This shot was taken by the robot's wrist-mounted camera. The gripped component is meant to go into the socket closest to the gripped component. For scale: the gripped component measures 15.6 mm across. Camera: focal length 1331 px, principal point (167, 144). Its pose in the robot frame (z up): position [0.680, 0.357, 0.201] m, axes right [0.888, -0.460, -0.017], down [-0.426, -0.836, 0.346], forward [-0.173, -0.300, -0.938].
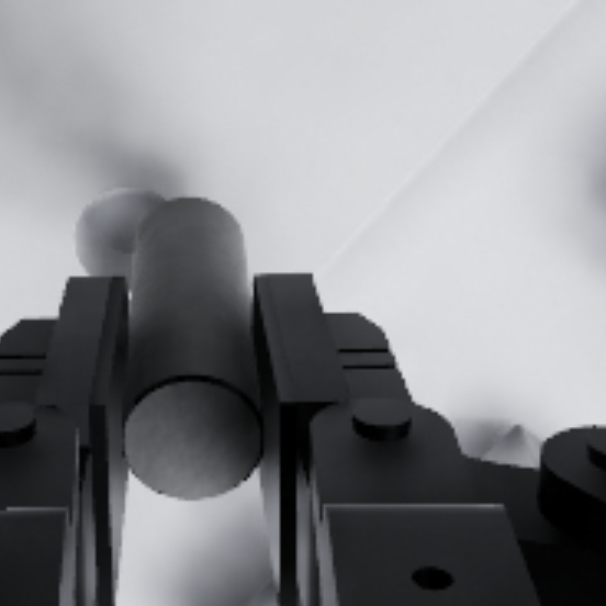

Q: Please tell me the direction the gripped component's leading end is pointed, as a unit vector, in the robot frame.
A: [0.00, 0.01, -1.00]
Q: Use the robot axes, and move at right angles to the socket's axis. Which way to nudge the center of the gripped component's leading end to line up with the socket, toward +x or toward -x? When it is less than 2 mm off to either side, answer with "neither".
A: -x
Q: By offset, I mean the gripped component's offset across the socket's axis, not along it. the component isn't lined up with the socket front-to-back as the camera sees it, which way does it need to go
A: back, away from the camera
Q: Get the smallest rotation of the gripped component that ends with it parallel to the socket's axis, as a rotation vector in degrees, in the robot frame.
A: [0, 0, 0]
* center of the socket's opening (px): (130, 241)
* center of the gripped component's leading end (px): (189, 246)
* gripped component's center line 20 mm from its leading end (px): (190, 313)
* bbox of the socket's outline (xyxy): [74, 188, 187, 291]
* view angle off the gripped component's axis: 25°
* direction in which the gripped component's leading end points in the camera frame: [0.01, -0.35, 0.94]
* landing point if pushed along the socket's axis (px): (189, 217)
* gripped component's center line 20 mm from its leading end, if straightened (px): (189, 312)
